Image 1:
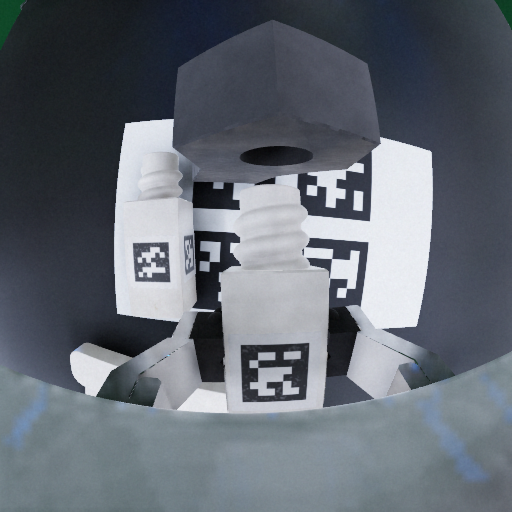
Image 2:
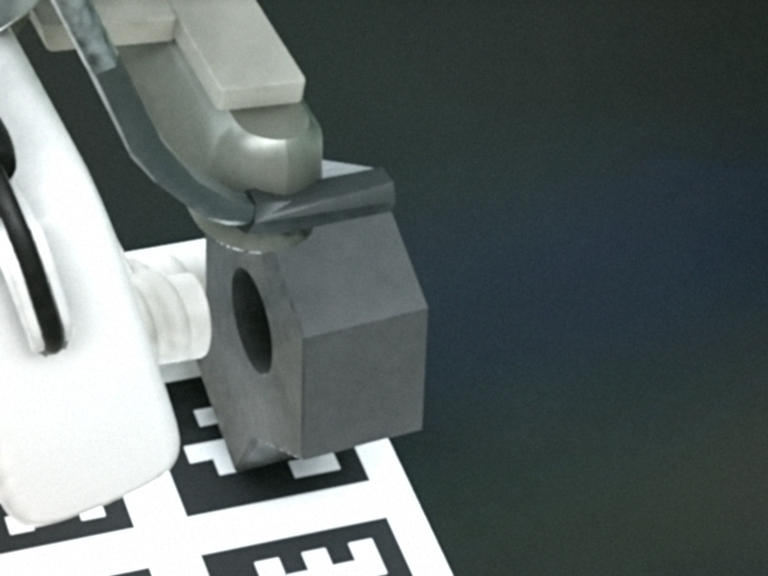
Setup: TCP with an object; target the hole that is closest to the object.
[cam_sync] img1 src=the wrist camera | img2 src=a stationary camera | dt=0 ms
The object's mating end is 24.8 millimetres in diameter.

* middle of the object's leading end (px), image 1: (269, 191)
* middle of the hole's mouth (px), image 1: (276, 157)
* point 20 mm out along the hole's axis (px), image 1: (278, 213)
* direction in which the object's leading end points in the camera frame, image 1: [-0.02, -1.00, -0.01]
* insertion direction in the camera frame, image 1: [-0.02, -0.99, -0.12]
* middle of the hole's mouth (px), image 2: (251, 321)
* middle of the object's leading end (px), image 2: (195, 315)
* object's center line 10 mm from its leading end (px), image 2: (155, 321)
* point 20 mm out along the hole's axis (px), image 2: (171, 341)
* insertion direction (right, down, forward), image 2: [0.92, -0.22, 0.33]
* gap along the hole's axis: 12.9 mm
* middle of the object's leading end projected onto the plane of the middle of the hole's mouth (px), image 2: (247, 302)
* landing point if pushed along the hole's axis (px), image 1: (268, 154)
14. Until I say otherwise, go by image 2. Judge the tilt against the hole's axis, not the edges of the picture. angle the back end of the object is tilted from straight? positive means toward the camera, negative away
+4°
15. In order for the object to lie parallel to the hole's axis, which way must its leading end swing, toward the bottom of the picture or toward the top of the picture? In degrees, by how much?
up, 4 degrees
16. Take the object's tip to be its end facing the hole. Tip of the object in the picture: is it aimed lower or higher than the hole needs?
lower
